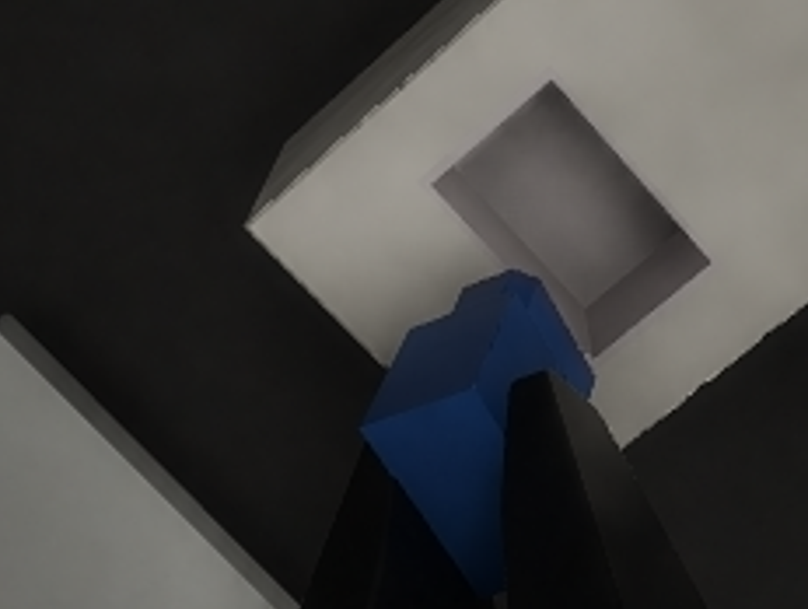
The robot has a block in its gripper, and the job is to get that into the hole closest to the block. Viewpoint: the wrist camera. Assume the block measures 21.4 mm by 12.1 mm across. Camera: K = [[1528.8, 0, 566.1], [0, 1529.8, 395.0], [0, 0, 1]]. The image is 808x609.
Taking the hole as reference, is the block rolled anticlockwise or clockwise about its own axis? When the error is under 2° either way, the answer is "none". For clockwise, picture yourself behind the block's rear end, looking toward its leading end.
Clockwise
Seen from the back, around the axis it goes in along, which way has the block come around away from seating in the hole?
Clockwise
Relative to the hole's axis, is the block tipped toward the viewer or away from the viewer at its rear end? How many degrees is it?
10° away
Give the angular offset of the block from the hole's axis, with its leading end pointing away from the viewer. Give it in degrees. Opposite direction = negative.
-10
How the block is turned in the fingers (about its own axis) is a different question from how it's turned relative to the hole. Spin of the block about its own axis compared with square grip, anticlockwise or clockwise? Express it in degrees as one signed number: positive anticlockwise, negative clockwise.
-1
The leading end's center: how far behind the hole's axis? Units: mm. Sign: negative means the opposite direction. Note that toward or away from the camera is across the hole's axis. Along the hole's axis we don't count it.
11
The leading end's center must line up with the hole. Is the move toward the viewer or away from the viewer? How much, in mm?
11 mm toward
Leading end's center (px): (535, 340)
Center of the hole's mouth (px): (573, 224)
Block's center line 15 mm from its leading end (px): (503, 424)
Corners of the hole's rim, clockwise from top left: (430, 184), (552, 78), (712, 263), (593, 359)
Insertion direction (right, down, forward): [-0.04, -0.40, 0.92]
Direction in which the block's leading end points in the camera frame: [0.18, -0.56, 0.81]
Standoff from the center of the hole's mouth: 4 mm
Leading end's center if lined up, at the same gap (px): (575, 236)
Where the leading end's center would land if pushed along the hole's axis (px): (534, 326)
